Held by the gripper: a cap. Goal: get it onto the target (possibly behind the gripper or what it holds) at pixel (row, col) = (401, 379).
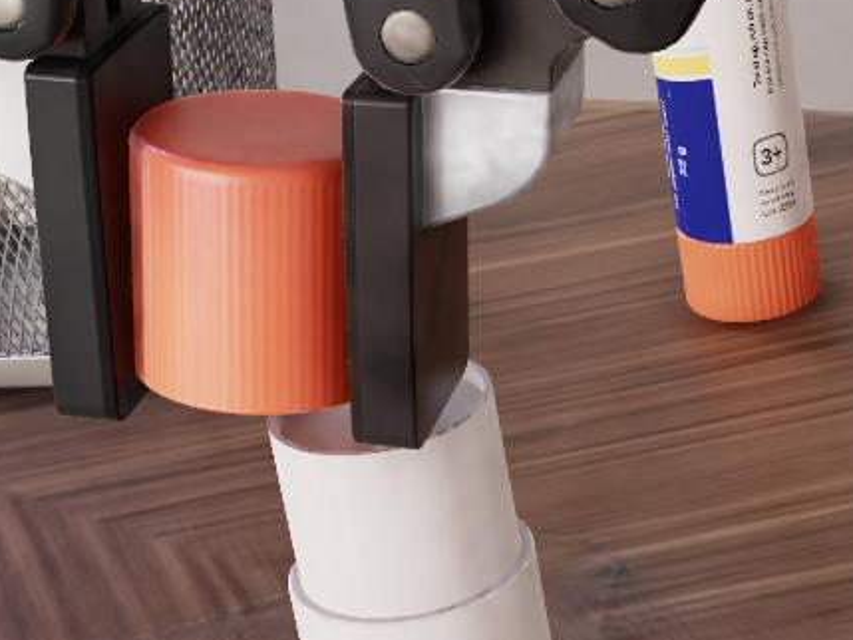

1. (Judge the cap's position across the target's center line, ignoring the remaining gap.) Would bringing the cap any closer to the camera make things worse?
Yes
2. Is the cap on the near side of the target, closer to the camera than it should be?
Yes
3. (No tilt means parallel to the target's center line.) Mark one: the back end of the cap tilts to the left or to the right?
right
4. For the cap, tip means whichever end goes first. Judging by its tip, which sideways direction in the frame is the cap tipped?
Left
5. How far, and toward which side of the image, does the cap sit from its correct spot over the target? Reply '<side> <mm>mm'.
left 11mm
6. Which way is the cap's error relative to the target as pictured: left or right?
Left
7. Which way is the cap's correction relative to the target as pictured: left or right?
Right
